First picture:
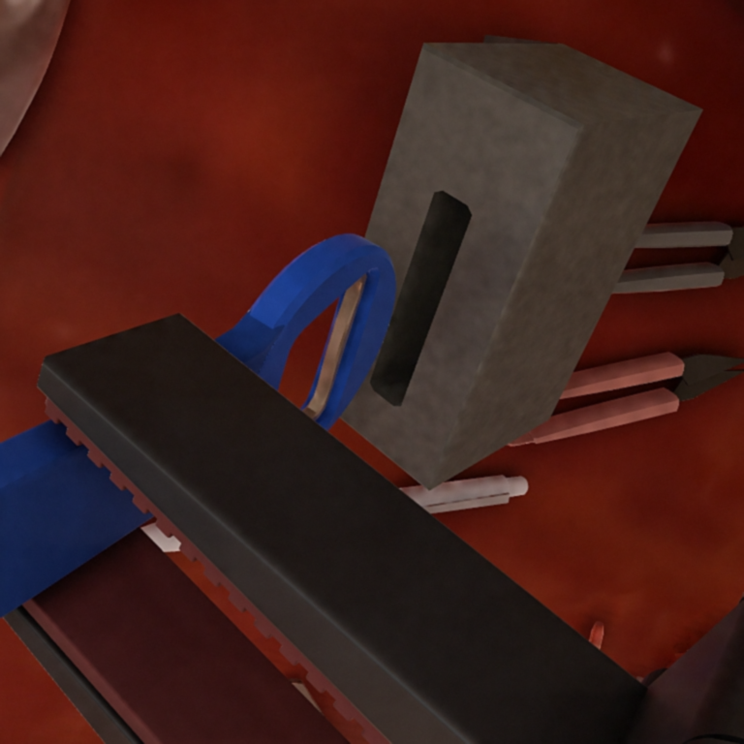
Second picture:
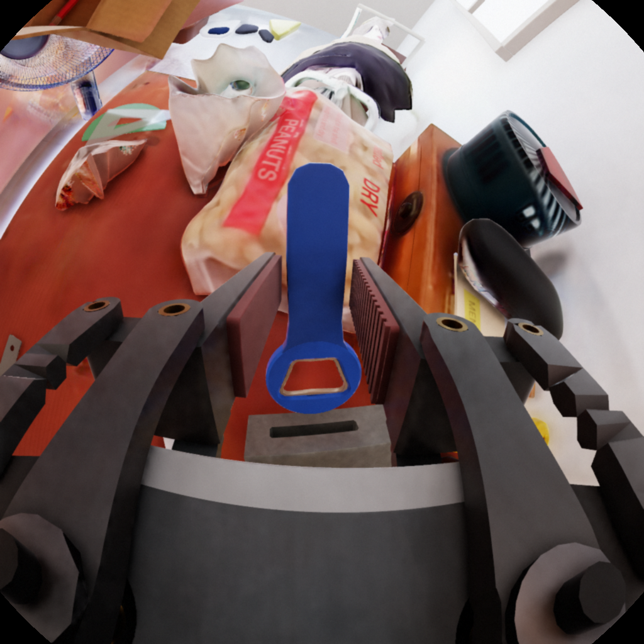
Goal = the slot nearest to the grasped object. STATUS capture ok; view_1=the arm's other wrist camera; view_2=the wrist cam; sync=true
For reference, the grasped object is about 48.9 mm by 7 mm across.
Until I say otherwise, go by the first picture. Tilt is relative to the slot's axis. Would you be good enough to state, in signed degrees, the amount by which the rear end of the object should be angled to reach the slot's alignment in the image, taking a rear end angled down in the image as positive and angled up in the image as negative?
-6°
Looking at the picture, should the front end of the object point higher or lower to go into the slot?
lower
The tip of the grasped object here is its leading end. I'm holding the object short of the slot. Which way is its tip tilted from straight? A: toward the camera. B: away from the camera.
B
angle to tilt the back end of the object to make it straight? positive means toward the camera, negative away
-7°
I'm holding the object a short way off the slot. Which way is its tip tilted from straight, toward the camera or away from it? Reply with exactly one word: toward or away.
away
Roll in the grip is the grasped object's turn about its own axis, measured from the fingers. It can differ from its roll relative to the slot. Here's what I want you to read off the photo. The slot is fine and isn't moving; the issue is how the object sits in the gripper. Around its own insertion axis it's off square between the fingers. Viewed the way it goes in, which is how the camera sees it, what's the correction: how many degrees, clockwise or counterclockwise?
8 degrees clockwise
